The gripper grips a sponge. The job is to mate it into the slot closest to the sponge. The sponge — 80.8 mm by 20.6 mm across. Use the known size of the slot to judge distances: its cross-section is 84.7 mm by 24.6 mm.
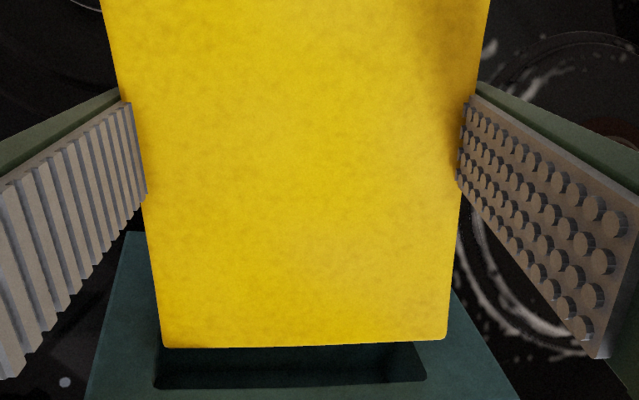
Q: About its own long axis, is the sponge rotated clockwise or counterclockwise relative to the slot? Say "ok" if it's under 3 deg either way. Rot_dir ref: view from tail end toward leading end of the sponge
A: Clockwise

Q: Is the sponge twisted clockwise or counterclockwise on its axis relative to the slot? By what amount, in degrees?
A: 10 deg clockwise

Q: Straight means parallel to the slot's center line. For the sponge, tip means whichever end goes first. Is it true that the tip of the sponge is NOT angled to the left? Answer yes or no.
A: yes

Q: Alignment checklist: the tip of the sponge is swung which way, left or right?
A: right

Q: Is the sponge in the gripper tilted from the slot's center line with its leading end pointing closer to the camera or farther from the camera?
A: Closer

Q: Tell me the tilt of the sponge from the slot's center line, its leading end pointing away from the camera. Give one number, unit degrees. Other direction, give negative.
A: -3

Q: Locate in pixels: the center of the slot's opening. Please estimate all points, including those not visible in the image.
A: x=296, y=353

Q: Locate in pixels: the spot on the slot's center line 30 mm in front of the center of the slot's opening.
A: x=317, y=282

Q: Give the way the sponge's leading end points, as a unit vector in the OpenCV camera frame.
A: [0.01, 0.90, 0.43]

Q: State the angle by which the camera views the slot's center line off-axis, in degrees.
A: 41

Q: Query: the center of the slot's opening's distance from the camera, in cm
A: 15.1 cm

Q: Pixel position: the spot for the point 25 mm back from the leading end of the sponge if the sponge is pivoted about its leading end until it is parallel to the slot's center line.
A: x=324, y=260

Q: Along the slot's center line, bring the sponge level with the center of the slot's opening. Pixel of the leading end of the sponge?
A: x=297, y=353
